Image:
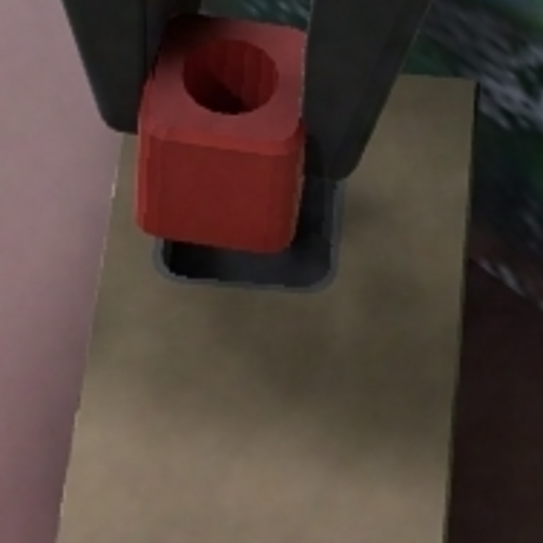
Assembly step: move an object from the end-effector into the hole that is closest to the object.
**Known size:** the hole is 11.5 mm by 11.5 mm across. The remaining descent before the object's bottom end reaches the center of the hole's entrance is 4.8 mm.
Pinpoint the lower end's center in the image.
[221, 188]
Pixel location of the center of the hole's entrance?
[250, 219]
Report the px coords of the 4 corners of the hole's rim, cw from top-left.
[176, 151], [340, 165], [327, 289], [158, 274]
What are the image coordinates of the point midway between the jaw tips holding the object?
[245, 101]
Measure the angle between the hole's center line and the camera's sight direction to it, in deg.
42
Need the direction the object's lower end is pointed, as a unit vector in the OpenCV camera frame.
[-0.08, 0.60, 0.79]
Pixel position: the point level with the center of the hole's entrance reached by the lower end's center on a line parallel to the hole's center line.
[220, 235]
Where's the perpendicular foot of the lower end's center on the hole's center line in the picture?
[252, 172]
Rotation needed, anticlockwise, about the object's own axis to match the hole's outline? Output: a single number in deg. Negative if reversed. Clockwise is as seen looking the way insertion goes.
2
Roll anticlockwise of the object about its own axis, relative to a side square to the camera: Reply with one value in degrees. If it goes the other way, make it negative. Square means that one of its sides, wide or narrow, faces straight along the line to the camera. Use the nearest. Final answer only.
-5
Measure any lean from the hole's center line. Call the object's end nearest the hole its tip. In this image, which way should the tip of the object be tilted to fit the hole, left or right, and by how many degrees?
Right, 2 degrees
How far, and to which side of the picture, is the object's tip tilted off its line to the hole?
2° to the left
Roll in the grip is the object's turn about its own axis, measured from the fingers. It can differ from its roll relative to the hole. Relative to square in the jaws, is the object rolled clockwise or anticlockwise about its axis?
Anticlockwise
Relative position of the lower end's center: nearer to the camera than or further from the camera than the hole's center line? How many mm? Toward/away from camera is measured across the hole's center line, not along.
1.6 mm nearer
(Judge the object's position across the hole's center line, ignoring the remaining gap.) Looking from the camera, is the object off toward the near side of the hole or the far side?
Near side
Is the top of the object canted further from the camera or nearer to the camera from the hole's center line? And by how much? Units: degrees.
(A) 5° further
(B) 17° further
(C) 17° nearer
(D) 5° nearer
D
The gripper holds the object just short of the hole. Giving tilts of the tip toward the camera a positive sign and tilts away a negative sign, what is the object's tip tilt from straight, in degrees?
-5°
